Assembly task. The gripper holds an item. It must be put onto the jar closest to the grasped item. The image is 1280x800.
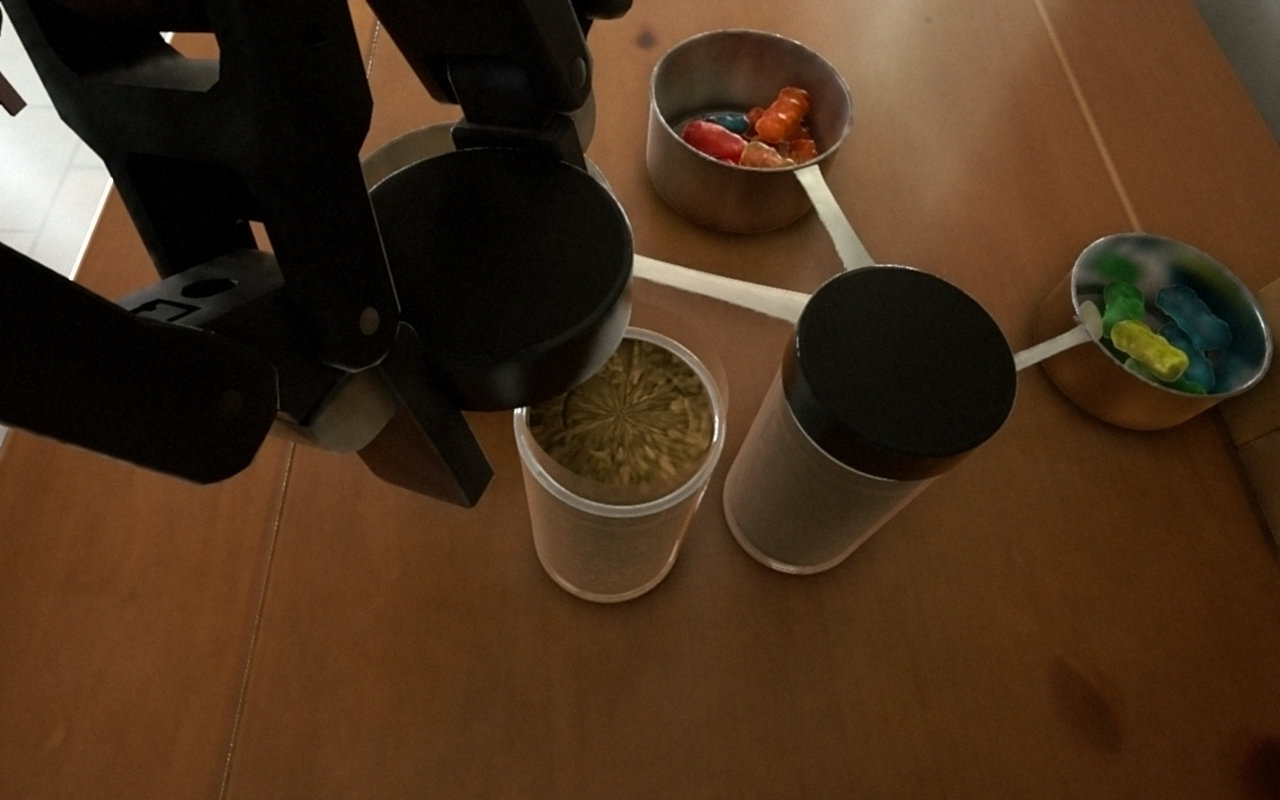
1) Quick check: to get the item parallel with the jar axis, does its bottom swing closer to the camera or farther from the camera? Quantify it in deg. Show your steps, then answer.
If it were straight, the item would be seen about 36° from end-on
It's seen about 41° from end-on
Its rear end leans 41 - 36 = 5° farther from the camera, so its bottom points closer to the camera
Answer: 5° farther
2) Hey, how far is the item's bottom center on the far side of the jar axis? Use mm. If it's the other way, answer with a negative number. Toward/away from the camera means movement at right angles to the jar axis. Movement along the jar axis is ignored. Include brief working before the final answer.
Bottom at (495,297), jar at (621,412)
Gap along the axis ≈ 31.9 mm
Pushed straight on, it lands at (511,389)
Its miss has a component of 25.6 px farther from the camera
Scale that way ≈ 4.38 px/mm
Offset = 25.6 / 4.38 = 5.8 mm
Answer: 5.8
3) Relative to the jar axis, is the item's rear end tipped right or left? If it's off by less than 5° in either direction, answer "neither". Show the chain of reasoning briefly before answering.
Bottom at (495,297)
10 mm back along its center line: (488,254)
If it were straight, that would be at (489,258)
The difference has a component of 1.1 px left
At about 6.66 px/mm, that's 1.1 / 6.66 = 0.2 mm
Its rear end leans asin(0.2 / 10) = 1° that way, so its bottom points right
Answer: neither
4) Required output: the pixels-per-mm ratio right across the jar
4.9
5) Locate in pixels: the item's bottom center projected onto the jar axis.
(631,324)
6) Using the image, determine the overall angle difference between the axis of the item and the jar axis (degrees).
5
